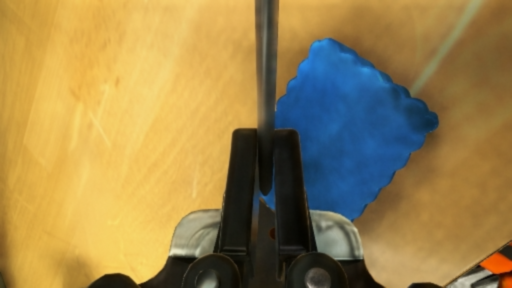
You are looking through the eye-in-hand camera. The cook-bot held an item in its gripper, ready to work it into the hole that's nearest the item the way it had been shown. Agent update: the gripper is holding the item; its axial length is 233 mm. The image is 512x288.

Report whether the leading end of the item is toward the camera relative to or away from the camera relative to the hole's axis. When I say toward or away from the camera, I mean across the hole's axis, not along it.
toward
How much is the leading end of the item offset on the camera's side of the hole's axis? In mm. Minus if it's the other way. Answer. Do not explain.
4.3
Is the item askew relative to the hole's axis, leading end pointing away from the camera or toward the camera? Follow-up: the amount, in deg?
8.3° away
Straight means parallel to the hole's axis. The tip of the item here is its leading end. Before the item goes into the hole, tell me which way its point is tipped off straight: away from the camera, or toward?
Away
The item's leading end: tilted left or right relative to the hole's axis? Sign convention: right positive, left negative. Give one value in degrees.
1.0
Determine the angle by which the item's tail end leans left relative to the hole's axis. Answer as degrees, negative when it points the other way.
1.0
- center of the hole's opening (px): [277, 233]
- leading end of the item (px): [265, 194]
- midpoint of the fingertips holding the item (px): [266, 149]
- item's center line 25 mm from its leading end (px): [264, 142]
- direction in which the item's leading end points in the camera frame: [0.04, 0.69, 0.72]
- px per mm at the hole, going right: 2.5
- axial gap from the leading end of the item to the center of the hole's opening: 27.4 mm
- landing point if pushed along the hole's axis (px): [264, 242]
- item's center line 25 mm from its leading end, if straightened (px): [266, 133]
